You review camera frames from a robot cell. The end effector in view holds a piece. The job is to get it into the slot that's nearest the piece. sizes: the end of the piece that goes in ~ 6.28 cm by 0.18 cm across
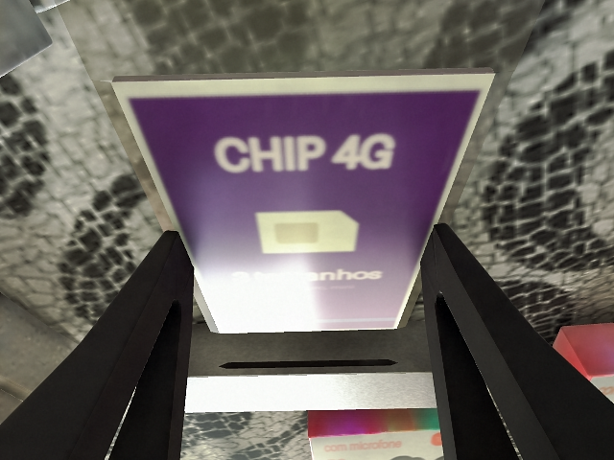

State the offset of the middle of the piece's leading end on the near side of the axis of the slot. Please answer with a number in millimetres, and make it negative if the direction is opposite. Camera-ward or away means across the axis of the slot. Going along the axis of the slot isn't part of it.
0.3
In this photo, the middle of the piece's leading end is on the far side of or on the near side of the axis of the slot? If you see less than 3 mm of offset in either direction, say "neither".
neither
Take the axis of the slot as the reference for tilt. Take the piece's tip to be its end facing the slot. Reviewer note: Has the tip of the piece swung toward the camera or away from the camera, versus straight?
The tip has swung 14° away from the camera.
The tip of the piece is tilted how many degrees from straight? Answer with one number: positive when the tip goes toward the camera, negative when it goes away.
-14°
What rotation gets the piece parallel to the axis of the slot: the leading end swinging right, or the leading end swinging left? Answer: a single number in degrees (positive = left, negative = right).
0
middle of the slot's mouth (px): [308, 364]
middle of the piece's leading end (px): [308, 328]
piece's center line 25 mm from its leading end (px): [307, 290]
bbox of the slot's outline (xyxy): [218, 359, 397, 368]
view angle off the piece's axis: 24°
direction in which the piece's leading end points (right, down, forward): [0.01, 0.60, 0.80]
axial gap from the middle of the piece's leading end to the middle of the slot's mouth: 20.3 mm
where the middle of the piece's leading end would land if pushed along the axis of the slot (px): [309, 364]
